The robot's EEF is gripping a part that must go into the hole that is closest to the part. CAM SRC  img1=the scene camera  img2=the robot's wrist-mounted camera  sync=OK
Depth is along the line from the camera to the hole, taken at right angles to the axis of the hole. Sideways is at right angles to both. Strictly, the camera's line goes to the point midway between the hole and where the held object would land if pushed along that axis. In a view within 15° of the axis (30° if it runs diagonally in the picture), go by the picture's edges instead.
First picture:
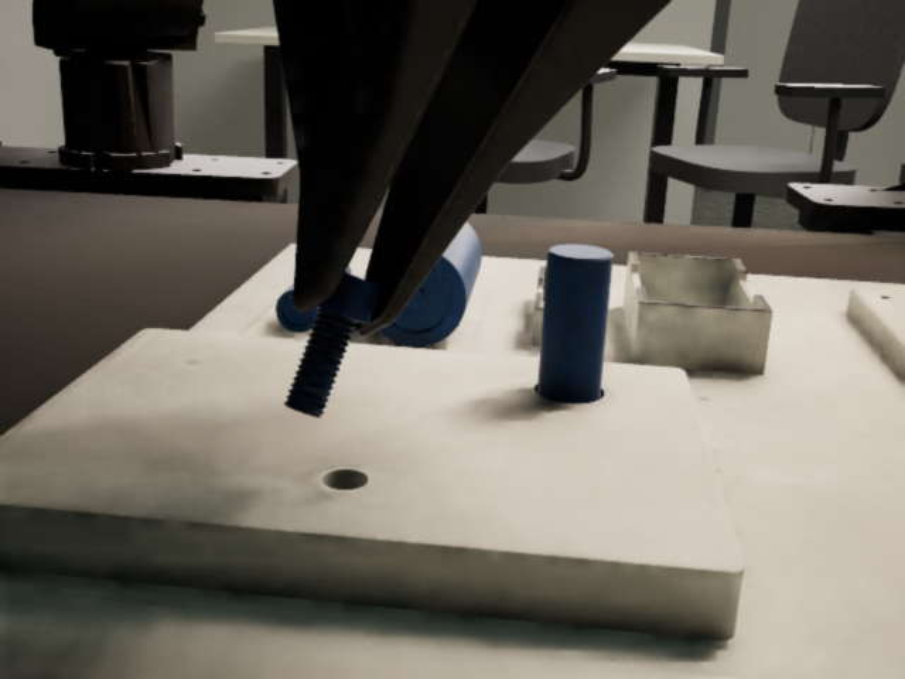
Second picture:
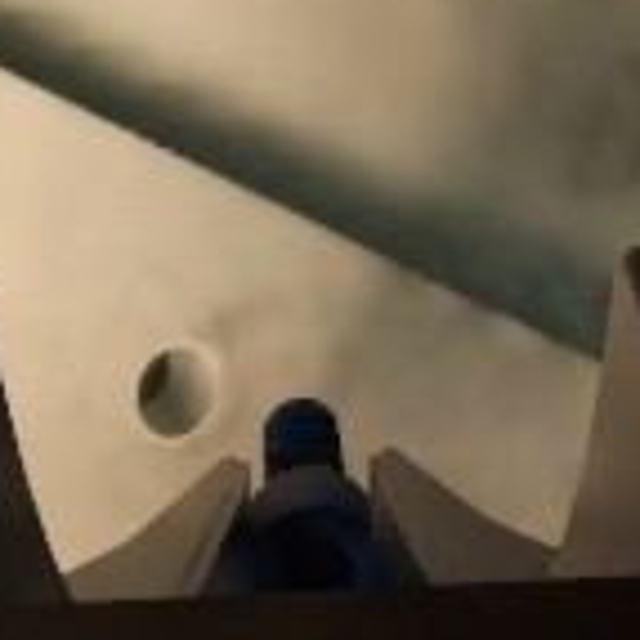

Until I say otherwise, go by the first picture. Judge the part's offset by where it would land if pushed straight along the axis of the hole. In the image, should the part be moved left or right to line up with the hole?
Right
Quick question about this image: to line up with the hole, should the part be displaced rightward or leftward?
It should be displaced rightward.
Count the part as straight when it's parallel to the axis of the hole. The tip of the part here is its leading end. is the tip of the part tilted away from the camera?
no
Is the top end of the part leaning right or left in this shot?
Right.
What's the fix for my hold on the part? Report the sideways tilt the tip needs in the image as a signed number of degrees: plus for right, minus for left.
19.8°
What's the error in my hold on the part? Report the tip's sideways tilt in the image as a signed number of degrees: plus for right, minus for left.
-19.8°
